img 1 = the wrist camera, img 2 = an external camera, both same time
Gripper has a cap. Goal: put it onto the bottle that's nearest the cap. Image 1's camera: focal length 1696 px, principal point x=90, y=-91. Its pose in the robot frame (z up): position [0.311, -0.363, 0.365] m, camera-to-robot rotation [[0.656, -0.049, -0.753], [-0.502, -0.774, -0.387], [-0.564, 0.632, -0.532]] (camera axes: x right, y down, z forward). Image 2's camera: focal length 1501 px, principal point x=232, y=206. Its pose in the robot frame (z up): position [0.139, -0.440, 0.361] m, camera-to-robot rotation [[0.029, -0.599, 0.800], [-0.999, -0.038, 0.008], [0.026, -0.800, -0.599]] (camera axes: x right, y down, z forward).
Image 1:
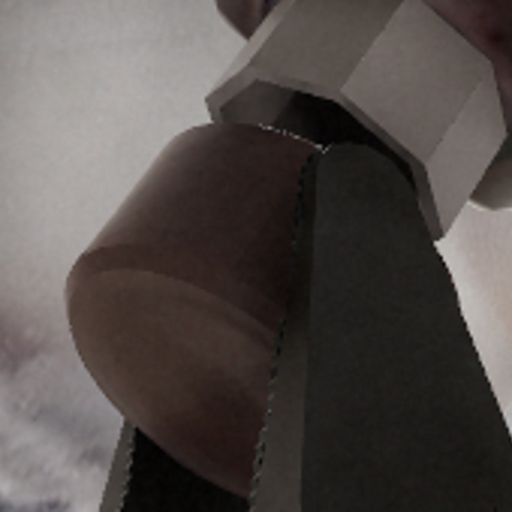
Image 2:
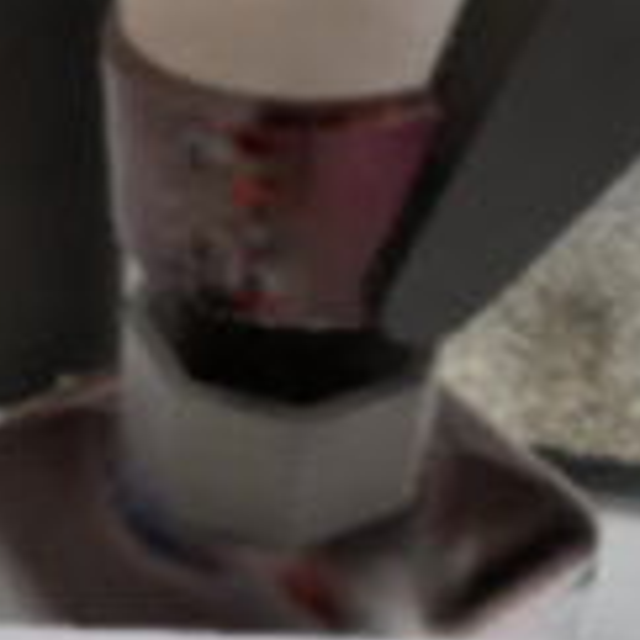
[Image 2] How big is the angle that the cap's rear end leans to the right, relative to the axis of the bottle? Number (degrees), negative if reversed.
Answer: -4
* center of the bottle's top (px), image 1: x=321, y=165
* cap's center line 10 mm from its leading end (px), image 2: x=322, y=76
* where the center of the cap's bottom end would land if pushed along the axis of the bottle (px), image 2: x=315, y=293
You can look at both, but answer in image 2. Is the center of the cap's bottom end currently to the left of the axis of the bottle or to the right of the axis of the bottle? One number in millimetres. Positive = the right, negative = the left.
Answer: 2.0
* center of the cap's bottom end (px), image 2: x=322, y=211
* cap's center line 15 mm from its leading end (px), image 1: x=211, y=390
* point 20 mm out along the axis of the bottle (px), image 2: x=301, y=54
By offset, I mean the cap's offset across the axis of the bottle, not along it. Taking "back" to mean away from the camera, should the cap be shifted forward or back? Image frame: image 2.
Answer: forward
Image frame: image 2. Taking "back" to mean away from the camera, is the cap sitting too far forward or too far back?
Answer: too far back
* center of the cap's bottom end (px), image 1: x=303, y=248
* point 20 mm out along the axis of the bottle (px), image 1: x=192, y=353
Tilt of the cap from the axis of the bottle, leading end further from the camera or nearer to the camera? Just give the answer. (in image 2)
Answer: nearer
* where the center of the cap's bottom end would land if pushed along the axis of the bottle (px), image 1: x=346, y=185
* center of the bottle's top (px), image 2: x=285, y=305
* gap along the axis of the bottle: 7.1 mm
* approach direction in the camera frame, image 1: [0.56, -0.63, 0.53]
